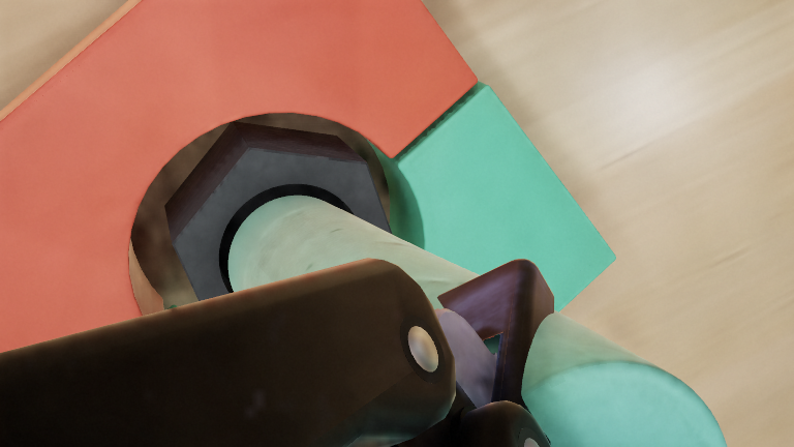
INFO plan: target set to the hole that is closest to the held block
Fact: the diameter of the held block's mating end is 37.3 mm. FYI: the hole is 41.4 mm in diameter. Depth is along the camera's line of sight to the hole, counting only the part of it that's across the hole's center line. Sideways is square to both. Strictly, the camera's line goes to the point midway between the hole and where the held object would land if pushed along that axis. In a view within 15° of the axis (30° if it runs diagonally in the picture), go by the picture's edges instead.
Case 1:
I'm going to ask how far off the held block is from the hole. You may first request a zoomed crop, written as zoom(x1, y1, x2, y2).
zoom(170, 130, 430, 390)
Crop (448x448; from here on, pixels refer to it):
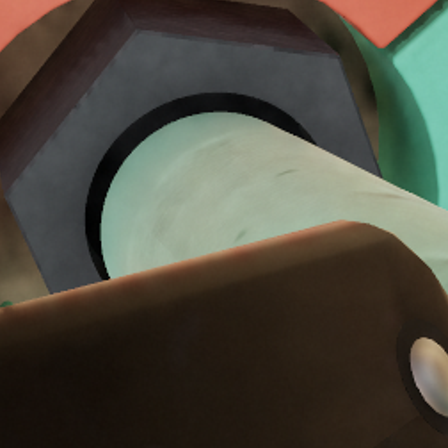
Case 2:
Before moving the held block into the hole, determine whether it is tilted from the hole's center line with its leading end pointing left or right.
Left
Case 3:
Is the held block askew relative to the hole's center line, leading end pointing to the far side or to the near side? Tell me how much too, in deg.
Far side, 7°
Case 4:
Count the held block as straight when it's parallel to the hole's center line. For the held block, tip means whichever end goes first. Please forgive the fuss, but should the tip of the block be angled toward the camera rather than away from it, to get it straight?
Yes
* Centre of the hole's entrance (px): (212, 214)
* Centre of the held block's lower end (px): (215, 226)
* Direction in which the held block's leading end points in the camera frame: [-0.33, -0.15, 0.93]
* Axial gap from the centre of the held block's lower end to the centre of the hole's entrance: 6 mm
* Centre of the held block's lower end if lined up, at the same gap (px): (218, 226)
